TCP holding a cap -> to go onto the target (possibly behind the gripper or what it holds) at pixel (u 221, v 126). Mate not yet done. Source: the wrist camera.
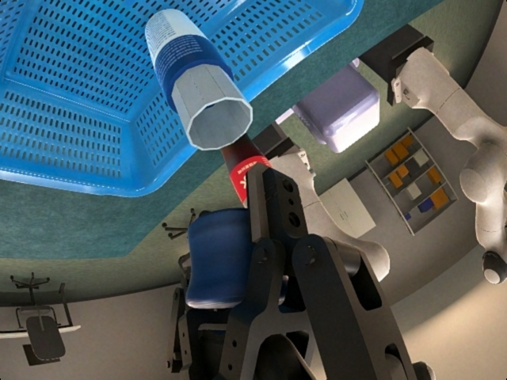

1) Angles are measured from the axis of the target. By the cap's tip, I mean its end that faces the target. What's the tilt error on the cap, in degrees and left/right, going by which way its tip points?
17° right
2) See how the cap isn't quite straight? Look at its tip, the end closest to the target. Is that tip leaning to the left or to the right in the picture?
Right
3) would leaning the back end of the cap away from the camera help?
yes
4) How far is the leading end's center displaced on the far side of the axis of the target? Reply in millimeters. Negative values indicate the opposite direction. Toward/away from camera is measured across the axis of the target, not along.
16.2
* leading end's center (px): [232, 227]
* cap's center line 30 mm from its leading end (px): [238, 286]
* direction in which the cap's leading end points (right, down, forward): [-0.13, -0.83, 0.54]
